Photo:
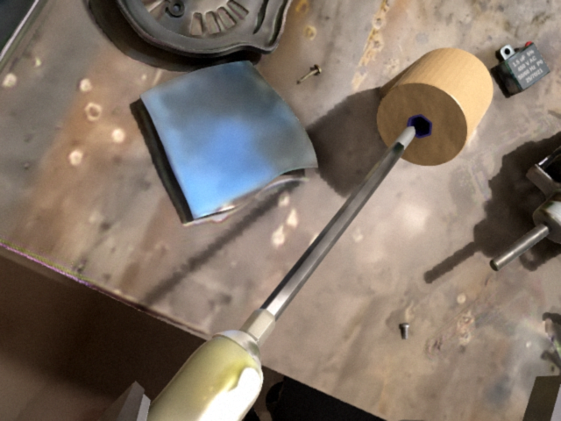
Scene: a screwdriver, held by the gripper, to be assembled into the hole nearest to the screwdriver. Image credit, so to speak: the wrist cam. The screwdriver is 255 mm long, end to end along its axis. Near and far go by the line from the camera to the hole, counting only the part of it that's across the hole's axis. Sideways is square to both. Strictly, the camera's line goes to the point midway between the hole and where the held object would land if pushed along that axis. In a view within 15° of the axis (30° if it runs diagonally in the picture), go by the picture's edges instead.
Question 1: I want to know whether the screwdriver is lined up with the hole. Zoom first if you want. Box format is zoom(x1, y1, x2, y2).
zoom(360, 90, 460, 190)
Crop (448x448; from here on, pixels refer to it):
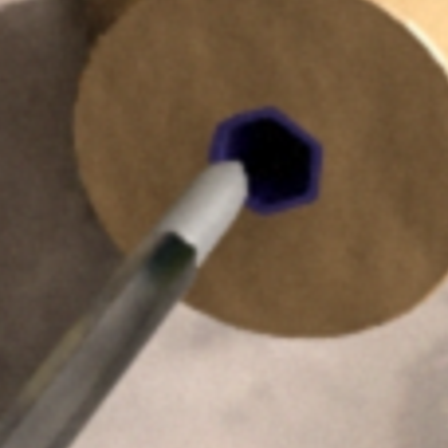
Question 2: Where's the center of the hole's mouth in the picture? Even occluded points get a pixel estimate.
(266, 162)
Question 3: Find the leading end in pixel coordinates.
(237, 166)
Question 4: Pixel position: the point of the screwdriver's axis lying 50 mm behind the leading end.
(50, 407)
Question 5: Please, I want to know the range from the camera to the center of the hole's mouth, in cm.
25.7 cm
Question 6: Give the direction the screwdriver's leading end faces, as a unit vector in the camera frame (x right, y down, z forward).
[0.54, -0.58, 0.61]
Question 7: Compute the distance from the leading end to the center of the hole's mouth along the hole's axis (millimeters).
7.5 mm
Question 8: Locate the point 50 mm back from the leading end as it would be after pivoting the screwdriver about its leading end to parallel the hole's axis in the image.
(46, 410)
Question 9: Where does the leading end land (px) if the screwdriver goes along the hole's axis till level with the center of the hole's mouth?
(262, 134)
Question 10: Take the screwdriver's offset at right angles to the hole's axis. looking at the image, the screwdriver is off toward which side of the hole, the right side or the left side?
the left side
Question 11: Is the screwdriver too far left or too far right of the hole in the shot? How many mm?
Left, 2.3 mm
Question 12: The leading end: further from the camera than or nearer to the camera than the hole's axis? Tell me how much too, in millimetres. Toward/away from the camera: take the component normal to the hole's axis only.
nearer, 2.6 mm
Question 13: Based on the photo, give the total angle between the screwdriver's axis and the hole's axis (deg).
1°
